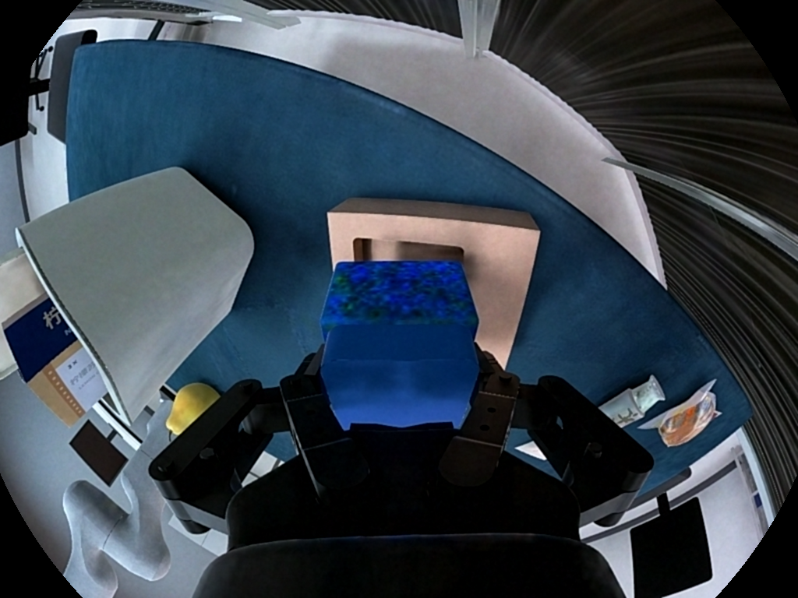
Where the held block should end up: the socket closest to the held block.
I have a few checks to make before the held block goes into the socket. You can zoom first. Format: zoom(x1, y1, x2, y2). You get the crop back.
zoom(320, 200, 560, 440)
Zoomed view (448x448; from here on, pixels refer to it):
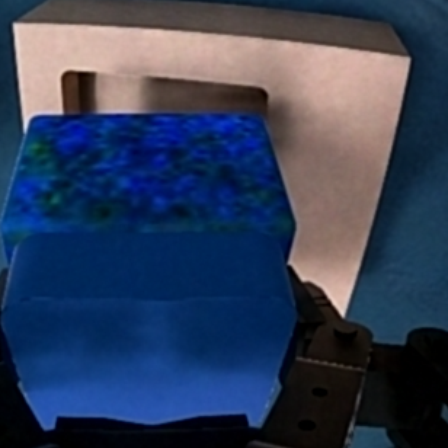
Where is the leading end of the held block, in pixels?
(146, 204)
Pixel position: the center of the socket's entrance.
(160, 169)
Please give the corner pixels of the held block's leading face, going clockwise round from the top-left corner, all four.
(26, 114), (266, 113), (240, 274), (52, 275)
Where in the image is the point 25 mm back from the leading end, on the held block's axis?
(147, 265)
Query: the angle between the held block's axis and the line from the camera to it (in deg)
41
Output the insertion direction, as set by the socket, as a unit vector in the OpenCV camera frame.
[0.22, -0.53, 0.82]
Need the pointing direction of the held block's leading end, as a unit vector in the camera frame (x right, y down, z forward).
[-0.01, -0.63, 0.77]
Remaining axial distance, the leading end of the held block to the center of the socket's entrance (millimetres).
20.0 mm
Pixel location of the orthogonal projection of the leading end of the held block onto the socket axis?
(146, 203)
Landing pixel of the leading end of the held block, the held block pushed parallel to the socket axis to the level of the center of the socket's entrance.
(160, 170)
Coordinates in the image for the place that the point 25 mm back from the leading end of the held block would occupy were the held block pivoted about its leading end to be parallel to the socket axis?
(125, 256)
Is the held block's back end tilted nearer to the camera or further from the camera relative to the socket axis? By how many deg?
2 degrees further
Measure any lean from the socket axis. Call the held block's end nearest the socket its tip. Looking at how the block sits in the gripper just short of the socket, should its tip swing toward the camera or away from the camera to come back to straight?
Its tip should swing 2° away from the camera.
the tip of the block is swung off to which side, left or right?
left
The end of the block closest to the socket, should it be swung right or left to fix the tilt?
It should be swung right.
